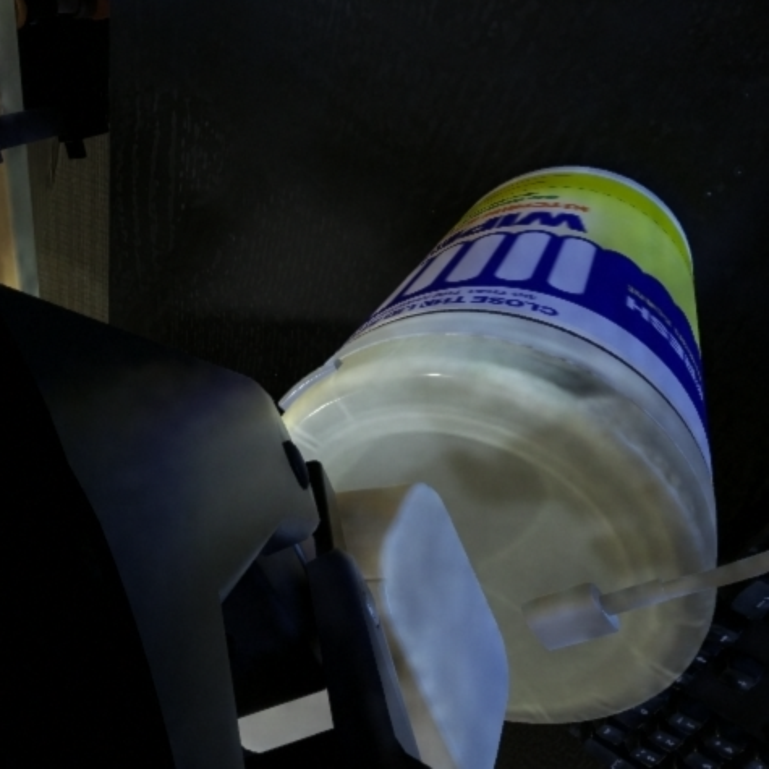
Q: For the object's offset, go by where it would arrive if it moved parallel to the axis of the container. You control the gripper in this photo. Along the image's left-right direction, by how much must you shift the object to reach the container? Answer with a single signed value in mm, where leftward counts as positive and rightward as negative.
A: -14.3 mm

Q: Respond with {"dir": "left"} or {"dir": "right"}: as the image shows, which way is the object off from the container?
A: {"dir": "left"}

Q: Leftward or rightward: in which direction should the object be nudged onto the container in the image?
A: Rightward

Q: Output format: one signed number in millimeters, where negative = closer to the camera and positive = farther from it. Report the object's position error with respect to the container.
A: -23.1

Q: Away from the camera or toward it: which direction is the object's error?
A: Toward the camera.

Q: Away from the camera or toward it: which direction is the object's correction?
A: Away from the camera.
